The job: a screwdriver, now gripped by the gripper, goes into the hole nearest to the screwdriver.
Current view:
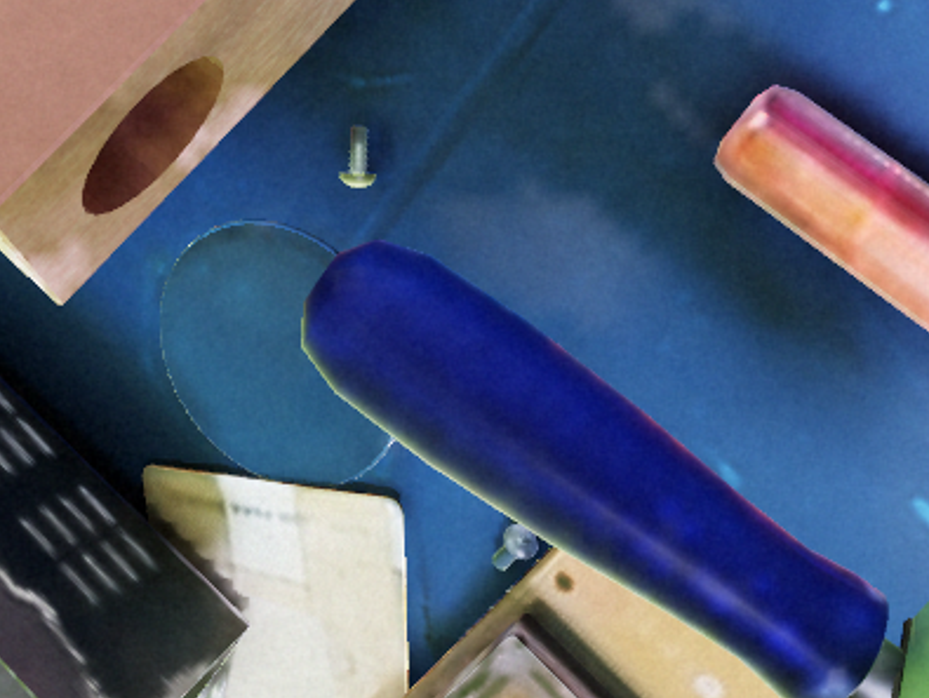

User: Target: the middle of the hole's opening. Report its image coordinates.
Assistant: [155, 136]
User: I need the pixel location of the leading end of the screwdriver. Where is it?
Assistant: [321, 278]
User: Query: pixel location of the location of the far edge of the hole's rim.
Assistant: [178, 156]
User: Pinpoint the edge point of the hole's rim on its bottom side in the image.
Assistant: [87, 213]
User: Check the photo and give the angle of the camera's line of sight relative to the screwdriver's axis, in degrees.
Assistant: 87
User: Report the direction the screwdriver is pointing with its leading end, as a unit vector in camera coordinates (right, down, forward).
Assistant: [-0.81, -0.57, 0.13]
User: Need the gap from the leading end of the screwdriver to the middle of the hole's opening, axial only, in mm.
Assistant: 26.4
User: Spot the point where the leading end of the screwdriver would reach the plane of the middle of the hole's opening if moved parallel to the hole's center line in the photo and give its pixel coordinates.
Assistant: [155, 136]
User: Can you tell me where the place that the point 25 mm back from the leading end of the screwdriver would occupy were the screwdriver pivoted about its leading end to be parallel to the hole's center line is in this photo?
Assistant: [492, 426]
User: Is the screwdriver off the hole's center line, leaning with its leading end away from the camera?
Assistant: no
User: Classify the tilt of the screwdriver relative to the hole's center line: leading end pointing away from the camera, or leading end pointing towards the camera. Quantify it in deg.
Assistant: 8 degrees towards
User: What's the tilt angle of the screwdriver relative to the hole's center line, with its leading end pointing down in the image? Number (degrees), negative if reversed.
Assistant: 5
